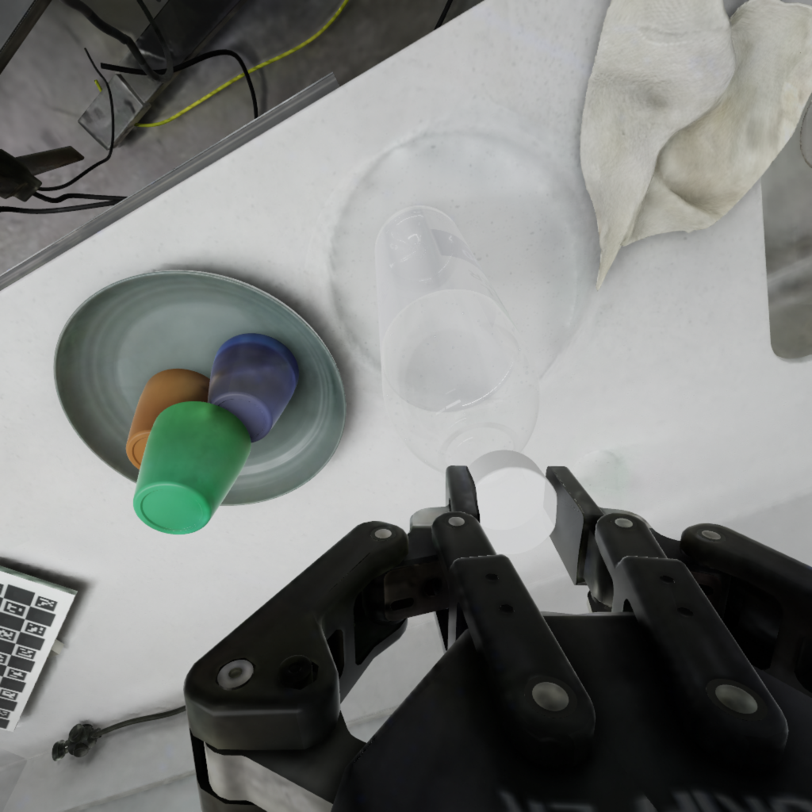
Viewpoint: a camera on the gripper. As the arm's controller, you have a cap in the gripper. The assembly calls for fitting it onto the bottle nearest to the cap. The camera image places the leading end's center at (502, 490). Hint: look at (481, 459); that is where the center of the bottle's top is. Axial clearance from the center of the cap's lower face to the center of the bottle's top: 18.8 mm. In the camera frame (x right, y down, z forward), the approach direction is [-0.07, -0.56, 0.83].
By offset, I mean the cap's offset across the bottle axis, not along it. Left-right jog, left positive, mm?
4 mm
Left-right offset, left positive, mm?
-4 mm
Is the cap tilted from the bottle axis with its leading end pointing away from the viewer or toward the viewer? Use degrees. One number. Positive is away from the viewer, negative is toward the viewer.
22
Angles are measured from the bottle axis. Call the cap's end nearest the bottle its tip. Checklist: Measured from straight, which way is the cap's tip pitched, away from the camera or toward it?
The tip is pitched 22° away from the camera.
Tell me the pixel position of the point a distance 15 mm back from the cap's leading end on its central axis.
(510, 508)
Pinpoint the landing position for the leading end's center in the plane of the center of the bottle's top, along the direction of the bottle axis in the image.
(491, 456)
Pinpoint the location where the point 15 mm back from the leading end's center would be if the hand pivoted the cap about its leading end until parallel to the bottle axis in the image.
(513, 523)
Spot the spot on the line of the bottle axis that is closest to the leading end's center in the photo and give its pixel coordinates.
(491, 494)
